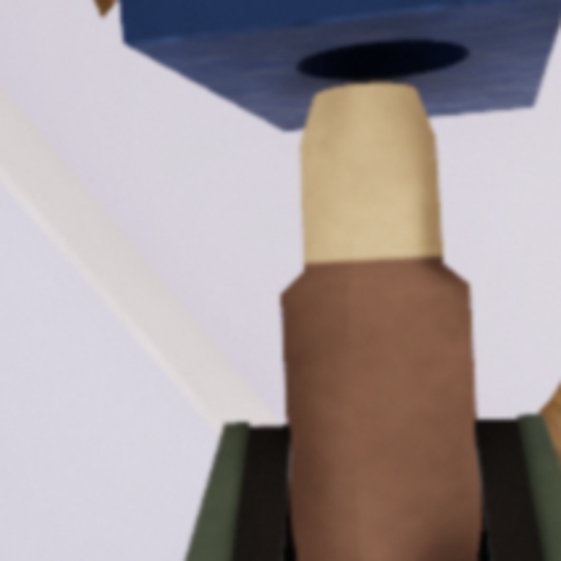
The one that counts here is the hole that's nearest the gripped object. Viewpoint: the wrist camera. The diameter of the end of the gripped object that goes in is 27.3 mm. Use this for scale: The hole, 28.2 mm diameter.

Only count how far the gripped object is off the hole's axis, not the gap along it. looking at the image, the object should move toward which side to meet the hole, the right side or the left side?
the right side
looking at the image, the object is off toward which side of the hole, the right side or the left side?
the left side
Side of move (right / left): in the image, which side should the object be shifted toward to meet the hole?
Right
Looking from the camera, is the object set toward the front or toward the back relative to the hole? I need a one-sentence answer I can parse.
It is set toward the back.
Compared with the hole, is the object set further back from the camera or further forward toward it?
Further back
